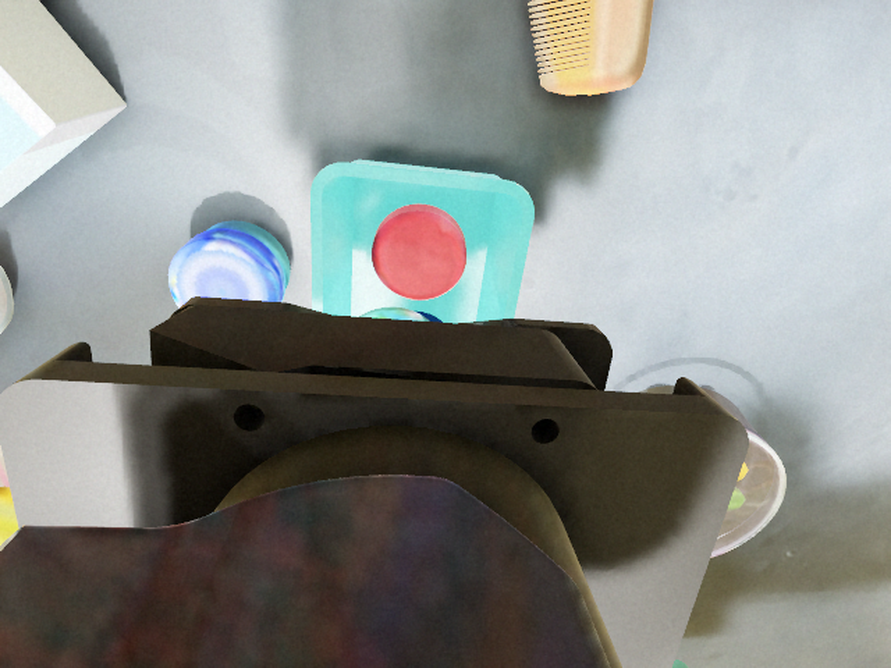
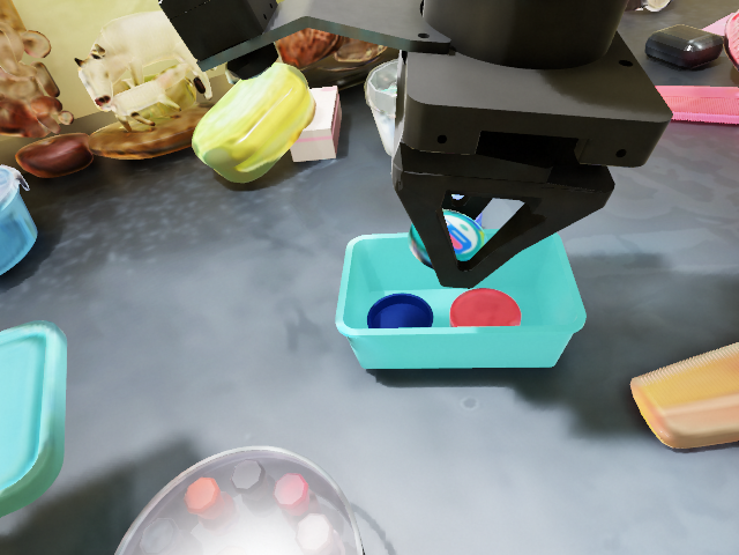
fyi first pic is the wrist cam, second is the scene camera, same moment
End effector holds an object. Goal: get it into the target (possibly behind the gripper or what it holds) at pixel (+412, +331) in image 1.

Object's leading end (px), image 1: (391, 362)
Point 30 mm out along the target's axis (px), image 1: (406, 382)
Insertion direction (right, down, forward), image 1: [0.00, -0.51, 0.86]
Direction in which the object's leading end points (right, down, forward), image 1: [-0.09, -0.27, 0.96]
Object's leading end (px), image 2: (446, 244)
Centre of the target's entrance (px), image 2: (453, 277)
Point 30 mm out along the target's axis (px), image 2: (453, 227)
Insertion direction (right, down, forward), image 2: [0.12, 0.71, 0.70]
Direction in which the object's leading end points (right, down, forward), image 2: [-0.15, 0.65, 0.75]
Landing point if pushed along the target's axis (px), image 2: (446, 269)
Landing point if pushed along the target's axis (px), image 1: (395, 336)
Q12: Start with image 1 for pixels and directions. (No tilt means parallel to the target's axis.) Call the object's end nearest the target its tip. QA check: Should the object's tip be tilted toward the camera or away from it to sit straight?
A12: The tip should be tilted 16° toward the camera.
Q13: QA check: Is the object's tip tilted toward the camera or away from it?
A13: The tip is tilted 16° away from the camera.
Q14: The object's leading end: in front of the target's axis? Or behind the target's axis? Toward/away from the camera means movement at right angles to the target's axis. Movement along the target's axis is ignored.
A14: Behind
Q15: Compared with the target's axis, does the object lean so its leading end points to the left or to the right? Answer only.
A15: Left
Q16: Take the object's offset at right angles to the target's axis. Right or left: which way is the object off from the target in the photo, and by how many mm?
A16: Left, 5 mm
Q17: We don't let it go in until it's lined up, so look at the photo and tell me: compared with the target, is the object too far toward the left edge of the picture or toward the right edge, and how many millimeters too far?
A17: Toward the left edge, 5 mm
